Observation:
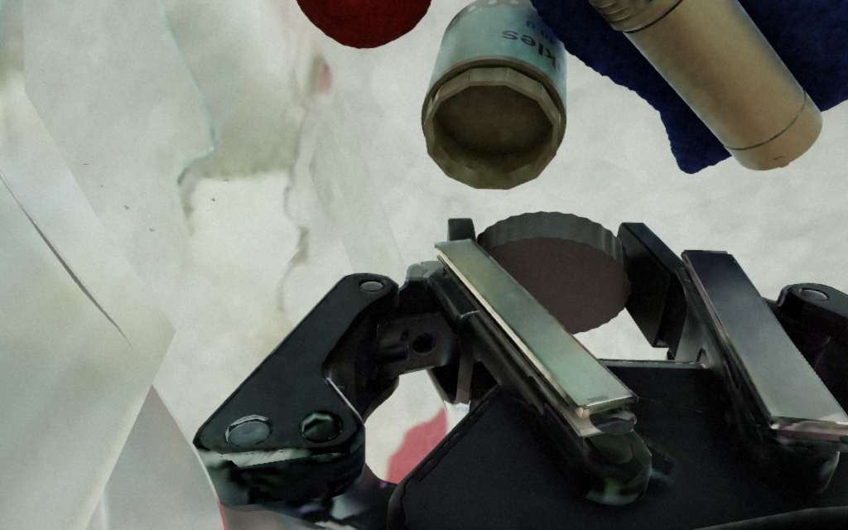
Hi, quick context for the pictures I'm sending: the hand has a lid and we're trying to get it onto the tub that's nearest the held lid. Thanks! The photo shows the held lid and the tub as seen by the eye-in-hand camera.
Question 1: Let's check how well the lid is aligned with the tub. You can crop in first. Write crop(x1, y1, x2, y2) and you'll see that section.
crop(310, 0, 730, 420)
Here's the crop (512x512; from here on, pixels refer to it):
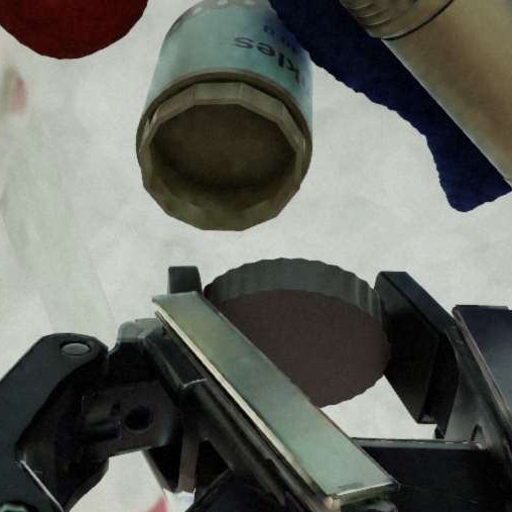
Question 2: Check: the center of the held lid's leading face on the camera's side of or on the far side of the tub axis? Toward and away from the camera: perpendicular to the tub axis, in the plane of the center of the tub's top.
far side
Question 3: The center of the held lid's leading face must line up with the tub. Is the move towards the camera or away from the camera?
towards
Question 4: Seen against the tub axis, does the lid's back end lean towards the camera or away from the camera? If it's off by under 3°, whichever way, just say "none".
none
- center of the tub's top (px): (219,171)
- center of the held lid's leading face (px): (286,325)
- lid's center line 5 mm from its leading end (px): (286,341)
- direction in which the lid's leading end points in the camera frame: [0.16, -0.77, 0.62]
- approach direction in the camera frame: [0.17, -0.77, 0.62]
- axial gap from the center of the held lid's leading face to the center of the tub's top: 29.8 mm
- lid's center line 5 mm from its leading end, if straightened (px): (285,341)
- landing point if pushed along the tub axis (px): (289,244)
